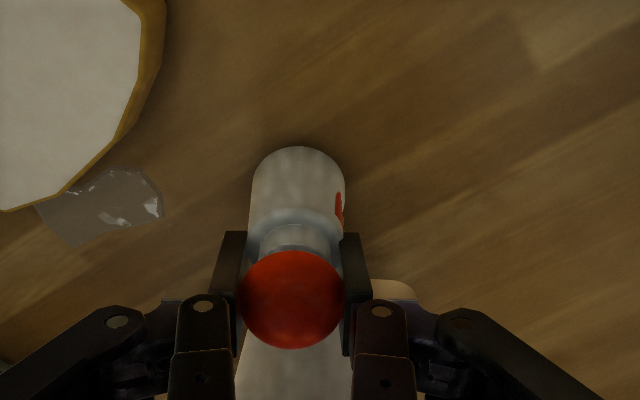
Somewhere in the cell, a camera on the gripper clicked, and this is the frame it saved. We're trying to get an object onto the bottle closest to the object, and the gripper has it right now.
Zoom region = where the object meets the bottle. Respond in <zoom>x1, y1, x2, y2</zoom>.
<zoom>200, 190, 390, 380</zoom>
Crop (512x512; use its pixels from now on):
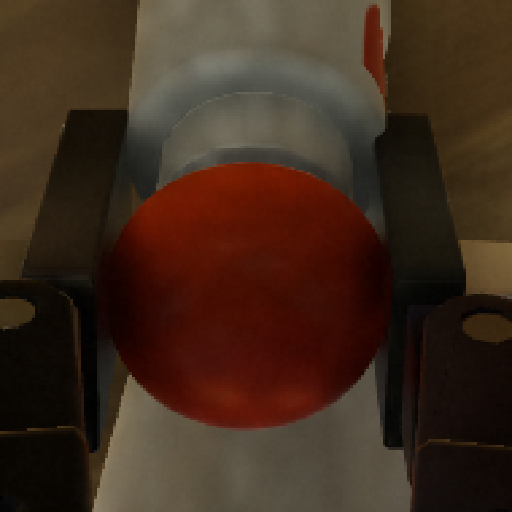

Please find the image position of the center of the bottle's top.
(253, 226)

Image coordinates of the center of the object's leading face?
(248, 280)

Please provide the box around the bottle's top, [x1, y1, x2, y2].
[152, 145, 354, 300]

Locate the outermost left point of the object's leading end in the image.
(108, 275)

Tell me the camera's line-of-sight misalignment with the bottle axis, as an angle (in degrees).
40 degrees

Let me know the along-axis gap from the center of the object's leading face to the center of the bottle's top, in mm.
6 mm

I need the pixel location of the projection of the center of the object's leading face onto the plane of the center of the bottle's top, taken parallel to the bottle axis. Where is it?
(250, 242)

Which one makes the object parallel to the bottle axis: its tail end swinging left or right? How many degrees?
left, 1 degree

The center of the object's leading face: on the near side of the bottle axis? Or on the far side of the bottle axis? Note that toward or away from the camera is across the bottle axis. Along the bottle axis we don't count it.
far side

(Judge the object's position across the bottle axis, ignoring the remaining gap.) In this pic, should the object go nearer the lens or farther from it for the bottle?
Nearer

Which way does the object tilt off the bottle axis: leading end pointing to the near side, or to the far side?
far side

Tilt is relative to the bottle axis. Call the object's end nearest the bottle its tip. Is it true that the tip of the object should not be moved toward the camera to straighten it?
No
